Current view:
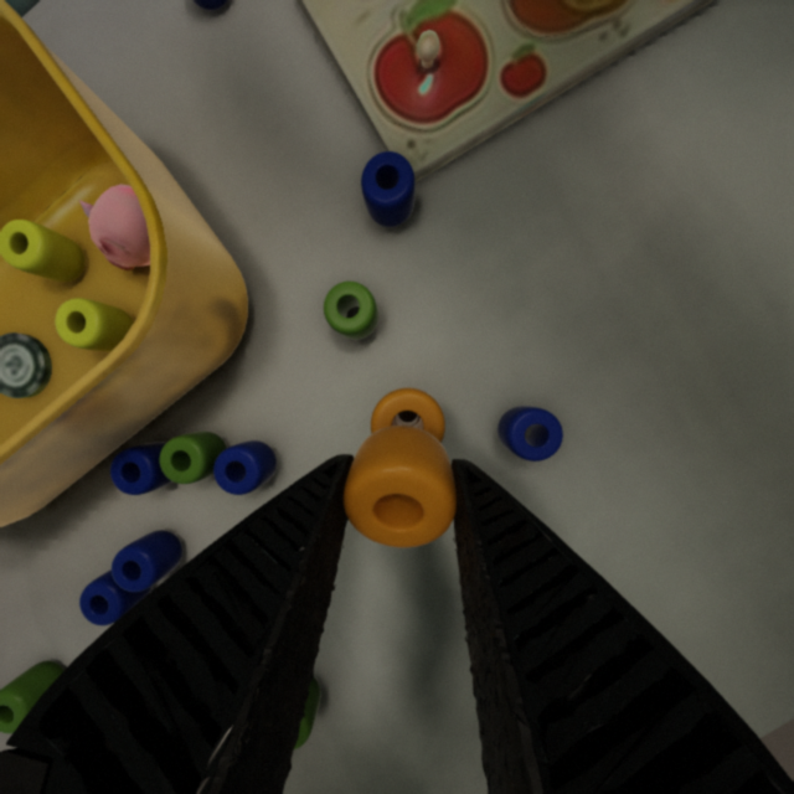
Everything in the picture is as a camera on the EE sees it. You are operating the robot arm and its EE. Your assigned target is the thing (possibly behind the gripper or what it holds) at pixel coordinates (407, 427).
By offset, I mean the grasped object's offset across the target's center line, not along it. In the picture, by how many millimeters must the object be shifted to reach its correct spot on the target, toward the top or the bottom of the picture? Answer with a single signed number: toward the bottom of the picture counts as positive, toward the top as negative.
-8.1 mm
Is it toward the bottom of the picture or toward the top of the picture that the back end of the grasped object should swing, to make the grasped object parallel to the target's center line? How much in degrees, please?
Up, 22°
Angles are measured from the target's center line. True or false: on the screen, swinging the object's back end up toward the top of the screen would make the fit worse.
False
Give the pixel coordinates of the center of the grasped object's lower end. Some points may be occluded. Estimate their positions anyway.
(402, 460)
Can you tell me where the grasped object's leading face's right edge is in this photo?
(447, 461)
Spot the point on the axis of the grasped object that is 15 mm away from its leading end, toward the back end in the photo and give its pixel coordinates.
(399, 499)
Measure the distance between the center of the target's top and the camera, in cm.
8.8 cm
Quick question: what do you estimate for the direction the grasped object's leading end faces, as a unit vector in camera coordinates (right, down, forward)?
[0.07, -0.41, 0.91]
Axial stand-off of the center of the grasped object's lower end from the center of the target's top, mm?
Hard to tell from nearly end-on: roughly 8 to 19 mm. A side view would help.
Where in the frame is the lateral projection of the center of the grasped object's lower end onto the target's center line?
(406, 434)
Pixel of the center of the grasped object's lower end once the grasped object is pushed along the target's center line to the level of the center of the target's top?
(404, 449)
